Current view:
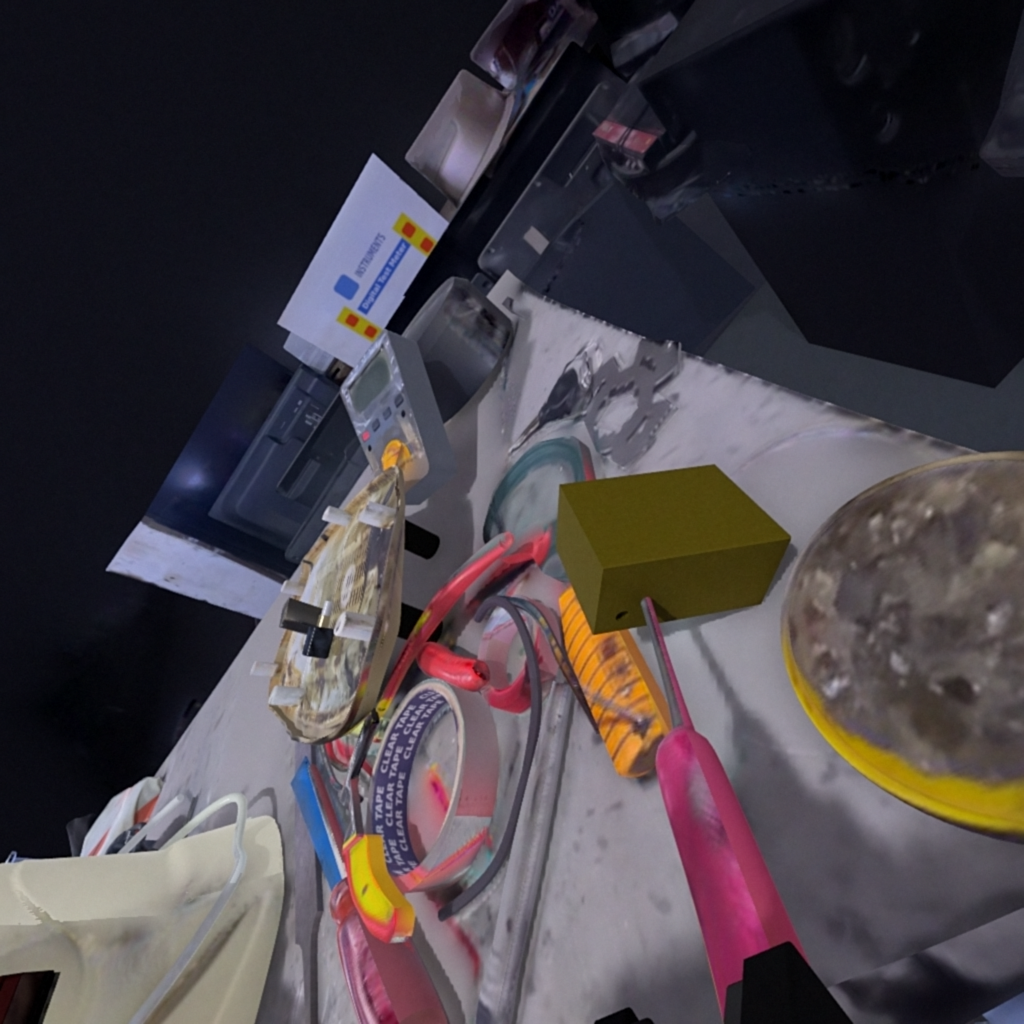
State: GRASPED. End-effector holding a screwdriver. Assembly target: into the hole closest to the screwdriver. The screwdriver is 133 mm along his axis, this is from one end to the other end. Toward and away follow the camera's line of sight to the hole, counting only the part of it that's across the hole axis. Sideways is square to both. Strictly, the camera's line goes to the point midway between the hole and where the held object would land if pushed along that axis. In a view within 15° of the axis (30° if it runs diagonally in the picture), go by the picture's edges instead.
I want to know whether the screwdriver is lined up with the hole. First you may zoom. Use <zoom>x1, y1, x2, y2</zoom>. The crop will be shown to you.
<zoom>580, 560, 700, 680</zoom>
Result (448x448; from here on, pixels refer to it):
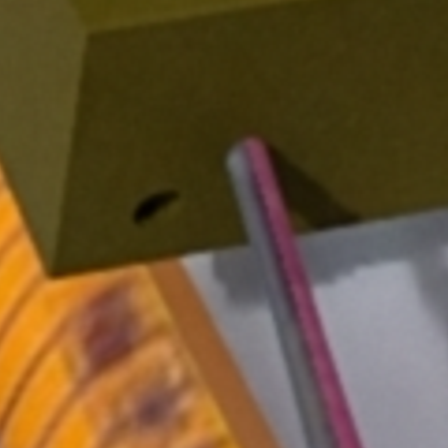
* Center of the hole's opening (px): (158, 209)
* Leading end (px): (246, 156)
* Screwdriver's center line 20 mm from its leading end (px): (295, 296)
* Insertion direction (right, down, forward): [-0.20, -0.59, 0.78]
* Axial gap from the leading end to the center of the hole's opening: 2 mm
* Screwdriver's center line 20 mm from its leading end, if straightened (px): (348, 332)
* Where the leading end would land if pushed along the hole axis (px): (238, 142)
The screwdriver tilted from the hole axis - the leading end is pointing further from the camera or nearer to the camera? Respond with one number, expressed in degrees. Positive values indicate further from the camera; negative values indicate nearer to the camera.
19.0
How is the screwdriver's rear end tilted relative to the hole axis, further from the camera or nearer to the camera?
Nearer
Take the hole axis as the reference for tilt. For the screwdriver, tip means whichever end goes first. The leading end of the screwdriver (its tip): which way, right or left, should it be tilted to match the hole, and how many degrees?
Left, 7.1°
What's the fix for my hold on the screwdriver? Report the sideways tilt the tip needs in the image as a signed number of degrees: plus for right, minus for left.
-7.1°
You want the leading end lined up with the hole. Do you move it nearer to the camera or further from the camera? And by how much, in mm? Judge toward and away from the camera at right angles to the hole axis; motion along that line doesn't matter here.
Further, 4 mm
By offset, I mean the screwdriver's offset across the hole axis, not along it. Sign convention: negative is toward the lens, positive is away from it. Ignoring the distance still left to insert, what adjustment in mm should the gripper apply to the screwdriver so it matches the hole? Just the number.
4
